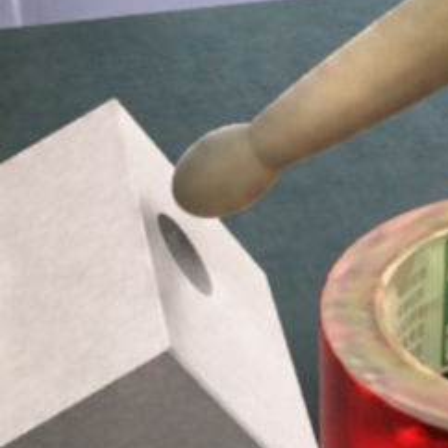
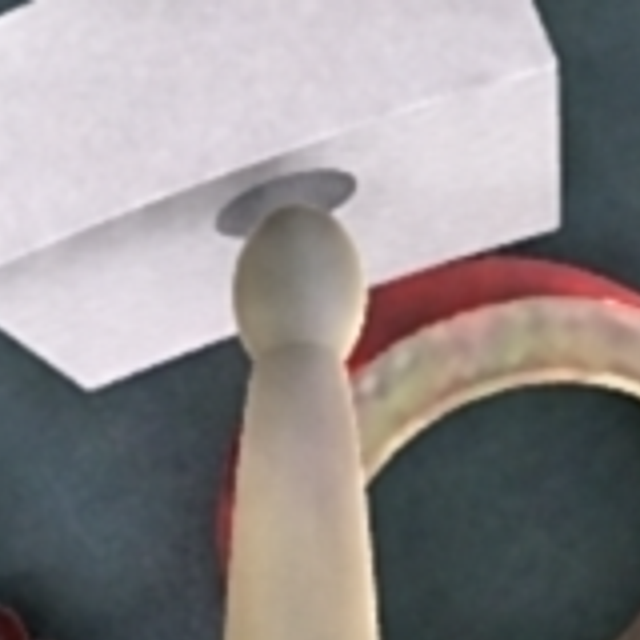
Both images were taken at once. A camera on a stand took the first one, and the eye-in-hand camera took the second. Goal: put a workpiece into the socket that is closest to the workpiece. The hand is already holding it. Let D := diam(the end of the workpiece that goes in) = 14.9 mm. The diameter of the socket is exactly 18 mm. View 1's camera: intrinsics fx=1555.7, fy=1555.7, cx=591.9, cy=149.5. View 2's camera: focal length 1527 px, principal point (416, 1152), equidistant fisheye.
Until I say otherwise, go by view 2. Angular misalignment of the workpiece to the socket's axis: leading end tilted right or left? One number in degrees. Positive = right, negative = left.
16
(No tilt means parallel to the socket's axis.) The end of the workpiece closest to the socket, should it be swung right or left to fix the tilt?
It should be swung left.
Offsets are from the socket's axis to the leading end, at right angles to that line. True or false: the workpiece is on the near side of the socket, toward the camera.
True
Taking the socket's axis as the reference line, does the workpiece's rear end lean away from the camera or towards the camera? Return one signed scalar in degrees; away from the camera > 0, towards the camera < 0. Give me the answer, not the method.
-13
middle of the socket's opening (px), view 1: (185, 254)
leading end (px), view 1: (180, 201)
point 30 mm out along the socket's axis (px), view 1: (325, 172)
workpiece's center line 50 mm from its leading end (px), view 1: (392, 65)
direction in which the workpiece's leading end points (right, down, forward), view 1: [-0.82, 0.48, 0.33]
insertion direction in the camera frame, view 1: [-0.86, 0.51, -0.02]
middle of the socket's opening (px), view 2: (286, 204)
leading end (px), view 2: (299, 210)
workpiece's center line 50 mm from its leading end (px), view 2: (300, 605)
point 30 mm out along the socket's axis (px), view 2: (361, 419)
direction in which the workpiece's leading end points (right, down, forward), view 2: [-0.02, -1.00, -0.03]
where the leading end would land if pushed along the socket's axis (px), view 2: (285, 171)
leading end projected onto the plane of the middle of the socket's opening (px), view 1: (154, 216)
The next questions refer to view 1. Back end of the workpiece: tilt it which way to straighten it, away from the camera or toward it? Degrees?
Away from the camera, 20°
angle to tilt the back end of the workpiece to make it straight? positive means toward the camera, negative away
-20°
